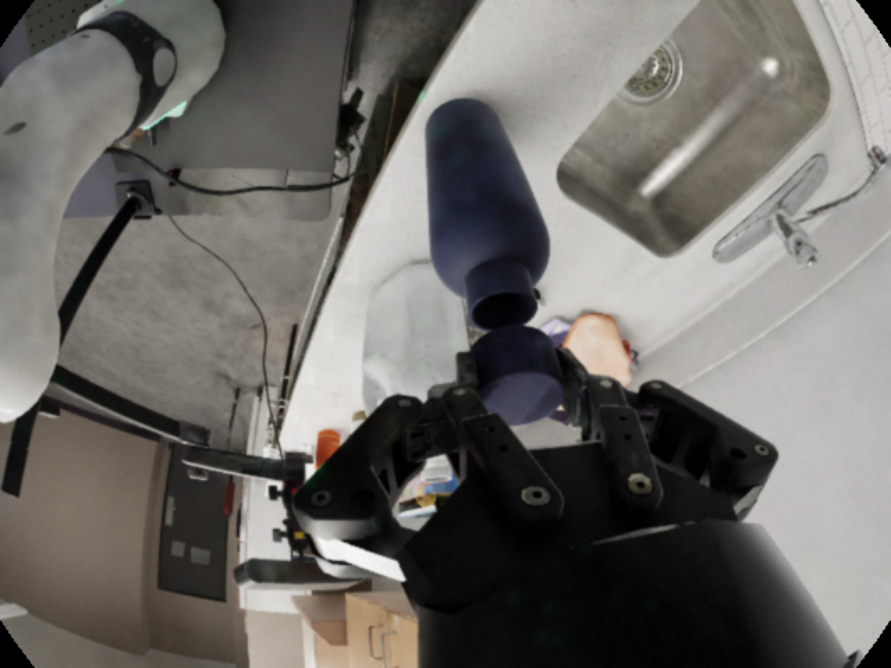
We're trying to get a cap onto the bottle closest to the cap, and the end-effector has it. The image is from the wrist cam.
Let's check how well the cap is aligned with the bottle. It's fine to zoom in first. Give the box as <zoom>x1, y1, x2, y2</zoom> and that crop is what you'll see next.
<zoom>380, 200, 590, 410</zoom>
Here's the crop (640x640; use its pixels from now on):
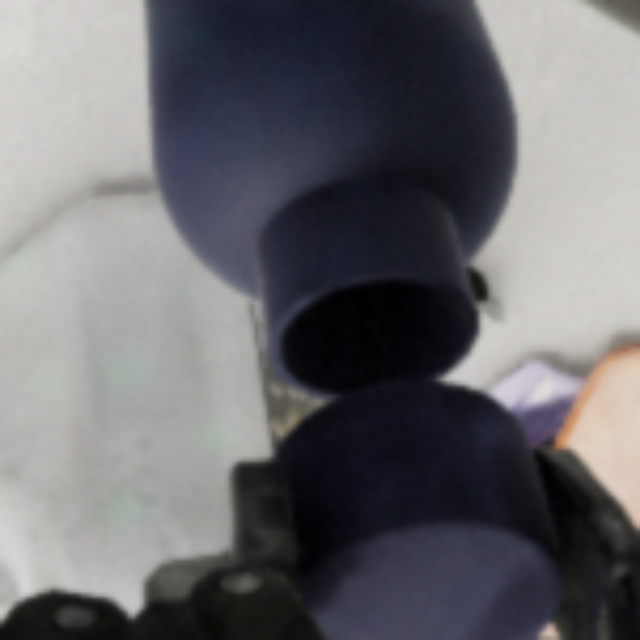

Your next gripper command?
Swing the cap's tail end 12° to the far side, pivoting on its leading end. Shift the cap 1.6 mm to the near side. Then slide it straight on.
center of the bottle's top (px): [374, 342]
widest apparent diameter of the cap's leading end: 267 px
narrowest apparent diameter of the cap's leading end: 174 px
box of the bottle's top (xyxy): [268, 271, 478, 403]
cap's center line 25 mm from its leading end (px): [421, 603]
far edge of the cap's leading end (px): [412, 551]
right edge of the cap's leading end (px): [529, 448]
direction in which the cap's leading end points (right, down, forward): [-0.02, -0.71, 0.71]
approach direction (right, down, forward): [-0.06, -0.83, 0.55]
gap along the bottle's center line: 24.9 mm
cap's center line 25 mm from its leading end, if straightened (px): [423, 618]
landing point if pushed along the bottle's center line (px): [376, 347]
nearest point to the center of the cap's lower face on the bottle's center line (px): [397, 468]
